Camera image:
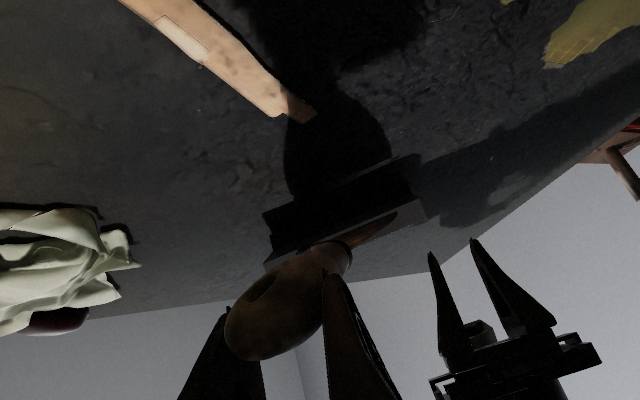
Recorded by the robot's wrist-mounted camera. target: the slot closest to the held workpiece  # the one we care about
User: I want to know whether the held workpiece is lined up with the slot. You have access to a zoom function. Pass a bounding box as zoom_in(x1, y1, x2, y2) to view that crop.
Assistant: zoom_in(210, 90, 520, 400)
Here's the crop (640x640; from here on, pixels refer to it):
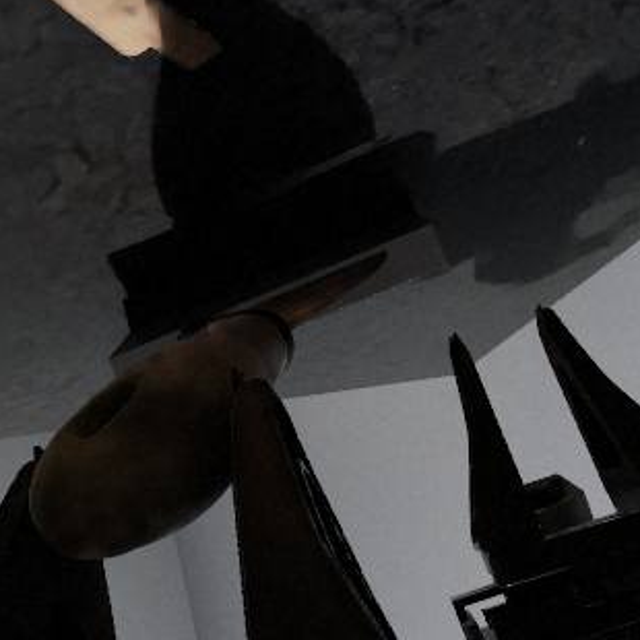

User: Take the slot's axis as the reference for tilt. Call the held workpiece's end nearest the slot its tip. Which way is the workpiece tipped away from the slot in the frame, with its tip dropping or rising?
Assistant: dropping

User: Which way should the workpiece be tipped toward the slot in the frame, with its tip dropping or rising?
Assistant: rising

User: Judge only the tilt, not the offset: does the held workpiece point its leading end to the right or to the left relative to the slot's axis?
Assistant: right

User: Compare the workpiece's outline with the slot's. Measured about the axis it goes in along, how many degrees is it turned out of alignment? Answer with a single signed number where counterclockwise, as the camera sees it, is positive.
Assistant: +1.8 degrees

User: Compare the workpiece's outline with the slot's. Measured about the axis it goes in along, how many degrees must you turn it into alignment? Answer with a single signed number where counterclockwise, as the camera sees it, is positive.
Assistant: -1.8 degrees

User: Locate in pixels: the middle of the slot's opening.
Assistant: (280, 296)

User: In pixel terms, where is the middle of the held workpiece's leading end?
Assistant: (282, 299)

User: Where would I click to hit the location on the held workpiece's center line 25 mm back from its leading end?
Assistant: (274, 310)

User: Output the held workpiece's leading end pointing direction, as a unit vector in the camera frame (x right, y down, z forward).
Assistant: [0.16, -0.05, 0.99]

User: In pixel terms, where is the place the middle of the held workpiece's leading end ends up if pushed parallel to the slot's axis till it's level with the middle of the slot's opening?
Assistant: (282, 297)

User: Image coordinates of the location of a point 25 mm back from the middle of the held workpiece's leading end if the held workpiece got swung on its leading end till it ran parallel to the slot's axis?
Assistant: (281, 314)
